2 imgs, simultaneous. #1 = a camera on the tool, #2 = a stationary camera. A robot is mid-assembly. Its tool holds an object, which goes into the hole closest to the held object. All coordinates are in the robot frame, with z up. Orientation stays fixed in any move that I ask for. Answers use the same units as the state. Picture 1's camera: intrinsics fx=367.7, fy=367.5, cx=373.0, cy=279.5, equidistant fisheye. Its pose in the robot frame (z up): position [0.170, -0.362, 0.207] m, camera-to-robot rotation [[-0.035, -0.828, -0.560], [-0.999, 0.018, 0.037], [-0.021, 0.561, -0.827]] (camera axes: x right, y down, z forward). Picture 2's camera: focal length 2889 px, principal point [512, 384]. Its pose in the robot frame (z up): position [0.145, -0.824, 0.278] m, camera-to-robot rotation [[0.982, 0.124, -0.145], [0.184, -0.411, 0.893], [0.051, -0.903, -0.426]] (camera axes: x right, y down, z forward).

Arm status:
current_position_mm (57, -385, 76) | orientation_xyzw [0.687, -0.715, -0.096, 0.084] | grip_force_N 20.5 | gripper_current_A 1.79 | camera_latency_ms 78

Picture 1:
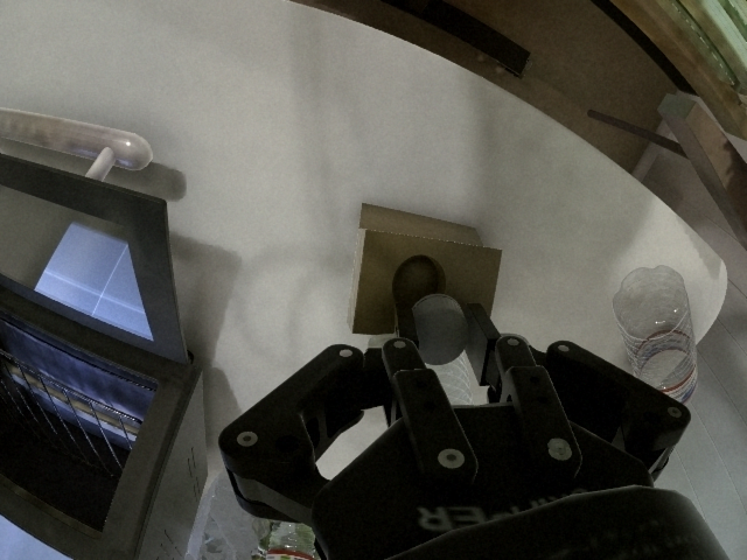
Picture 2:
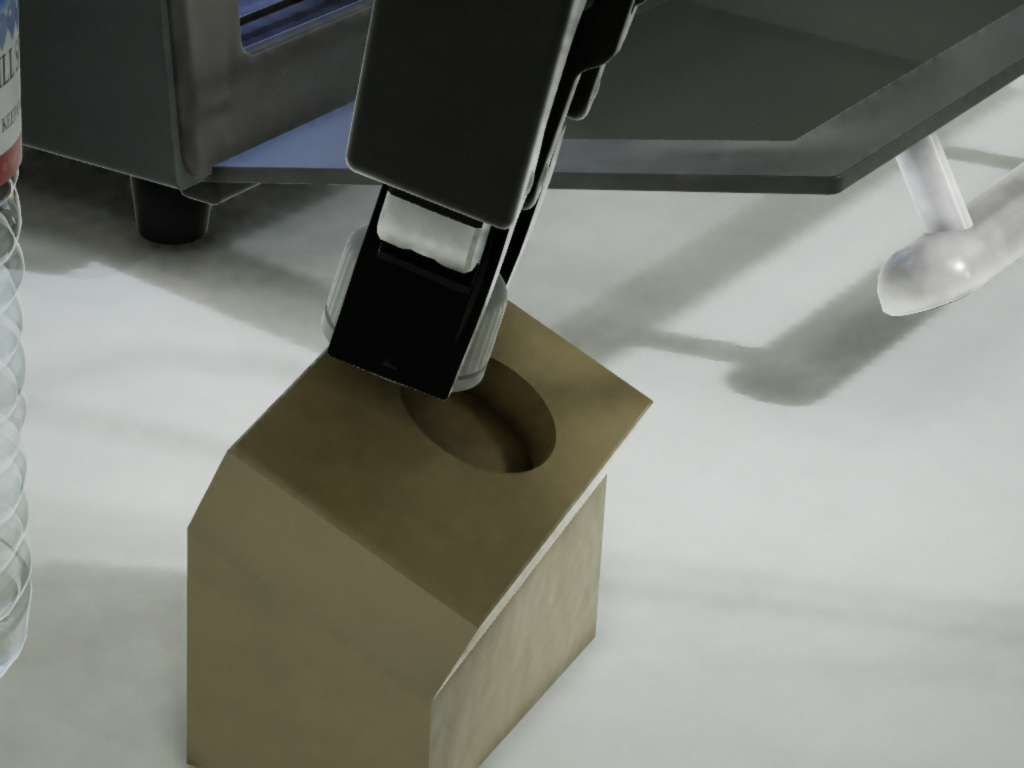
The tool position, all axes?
(57, -385, 76)
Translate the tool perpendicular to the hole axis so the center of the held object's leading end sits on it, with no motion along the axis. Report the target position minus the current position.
(16, 5, -6)
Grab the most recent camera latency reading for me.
78 ms
